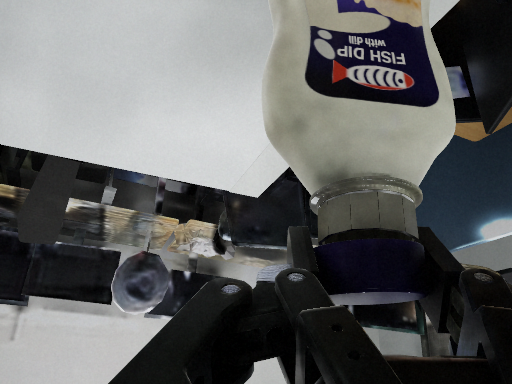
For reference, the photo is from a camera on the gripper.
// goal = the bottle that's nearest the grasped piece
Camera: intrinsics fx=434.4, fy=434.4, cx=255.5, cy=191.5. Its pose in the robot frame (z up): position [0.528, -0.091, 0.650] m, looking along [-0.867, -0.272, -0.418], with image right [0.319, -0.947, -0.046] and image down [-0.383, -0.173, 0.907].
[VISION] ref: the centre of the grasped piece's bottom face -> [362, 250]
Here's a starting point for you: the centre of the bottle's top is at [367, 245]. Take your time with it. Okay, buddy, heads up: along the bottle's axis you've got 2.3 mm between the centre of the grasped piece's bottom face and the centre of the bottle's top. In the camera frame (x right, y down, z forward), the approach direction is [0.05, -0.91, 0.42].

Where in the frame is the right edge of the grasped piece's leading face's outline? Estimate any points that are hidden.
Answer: [423, 248]

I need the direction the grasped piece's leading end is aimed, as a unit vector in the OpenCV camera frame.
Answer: [0.00, -0.94, 0.34]

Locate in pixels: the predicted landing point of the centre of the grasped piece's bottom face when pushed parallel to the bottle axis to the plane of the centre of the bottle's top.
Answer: [362, 244]

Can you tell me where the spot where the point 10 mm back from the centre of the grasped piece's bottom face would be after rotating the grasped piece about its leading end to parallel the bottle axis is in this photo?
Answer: [364, 278]

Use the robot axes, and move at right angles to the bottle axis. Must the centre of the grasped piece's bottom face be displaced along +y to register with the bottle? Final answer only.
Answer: no

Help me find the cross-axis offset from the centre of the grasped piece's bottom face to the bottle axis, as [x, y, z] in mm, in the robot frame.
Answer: [0.6, -1.8, 0.0]

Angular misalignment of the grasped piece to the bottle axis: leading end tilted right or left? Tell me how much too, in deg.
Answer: 1° left

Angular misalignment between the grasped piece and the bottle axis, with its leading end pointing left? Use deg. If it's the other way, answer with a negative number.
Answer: 1

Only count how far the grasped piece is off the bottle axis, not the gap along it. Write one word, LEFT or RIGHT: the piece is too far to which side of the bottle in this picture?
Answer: LEFT

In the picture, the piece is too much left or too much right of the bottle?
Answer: Too much left

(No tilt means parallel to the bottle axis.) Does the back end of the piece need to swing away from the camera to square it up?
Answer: No

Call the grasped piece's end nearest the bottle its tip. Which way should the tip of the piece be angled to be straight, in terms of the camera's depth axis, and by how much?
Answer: Away from the camera, 5°

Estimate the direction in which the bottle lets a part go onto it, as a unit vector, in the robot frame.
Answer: [0.00, 0.00, -1.00]
